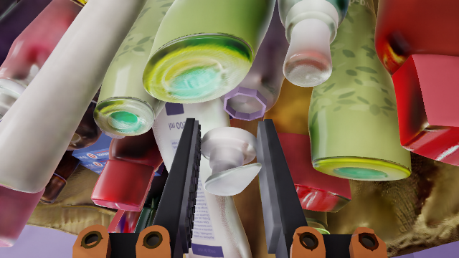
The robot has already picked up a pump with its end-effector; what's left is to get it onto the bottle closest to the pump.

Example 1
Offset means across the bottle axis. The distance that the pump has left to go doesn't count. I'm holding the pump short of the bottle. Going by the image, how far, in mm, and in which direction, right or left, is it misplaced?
4.6 mm, left

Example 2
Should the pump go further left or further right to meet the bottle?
right

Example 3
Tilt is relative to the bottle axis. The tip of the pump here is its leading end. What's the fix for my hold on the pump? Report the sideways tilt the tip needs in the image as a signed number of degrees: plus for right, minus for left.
5°

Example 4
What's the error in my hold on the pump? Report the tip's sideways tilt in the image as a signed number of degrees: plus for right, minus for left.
-5°

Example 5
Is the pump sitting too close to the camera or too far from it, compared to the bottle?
Too far
